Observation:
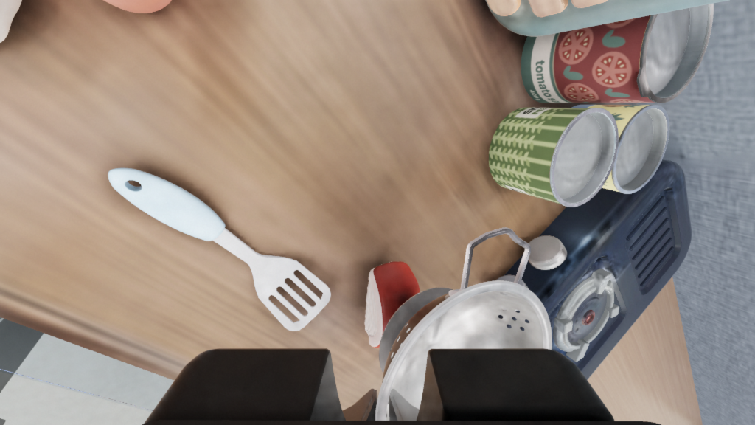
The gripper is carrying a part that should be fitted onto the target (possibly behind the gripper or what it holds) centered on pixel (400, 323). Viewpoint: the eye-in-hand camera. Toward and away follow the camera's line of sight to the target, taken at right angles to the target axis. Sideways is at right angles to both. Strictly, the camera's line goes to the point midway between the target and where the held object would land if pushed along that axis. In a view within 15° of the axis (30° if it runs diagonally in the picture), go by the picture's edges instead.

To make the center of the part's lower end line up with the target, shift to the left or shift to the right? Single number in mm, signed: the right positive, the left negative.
-6.5

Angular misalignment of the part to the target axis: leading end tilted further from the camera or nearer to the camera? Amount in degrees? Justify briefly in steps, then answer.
If it were straight, the part would be seen about 52° from end-on
It's seen about 47° from end-on
Its rear end leans 52 - 47 = 5° nearer to the camera, so its leading end points further from the camera
Answer: Further, 5°

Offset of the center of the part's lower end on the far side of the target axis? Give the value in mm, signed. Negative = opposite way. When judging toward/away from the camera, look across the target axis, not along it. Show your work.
Leading end at (427, 338), target at (400, 323)
Gap along the axis ≈ 22.9 mm
Pushed straight on, it lands at (406, 314)
Its miss has a component of 2.3 px nearer to the camera
Scale that way ≈ 1.16 px/mm
Offset = 2.3 / 1.16 = 2.0 mm
Answer: -2.0
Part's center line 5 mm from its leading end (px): (432, 343)
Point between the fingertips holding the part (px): (382, 397)
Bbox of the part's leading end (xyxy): [378, 286, 470, 387]
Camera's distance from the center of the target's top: 20.8 cm
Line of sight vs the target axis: 48°
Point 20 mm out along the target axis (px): (417, 344)
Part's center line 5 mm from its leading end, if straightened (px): (432, 344)
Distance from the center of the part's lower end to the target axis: 6.8 mm
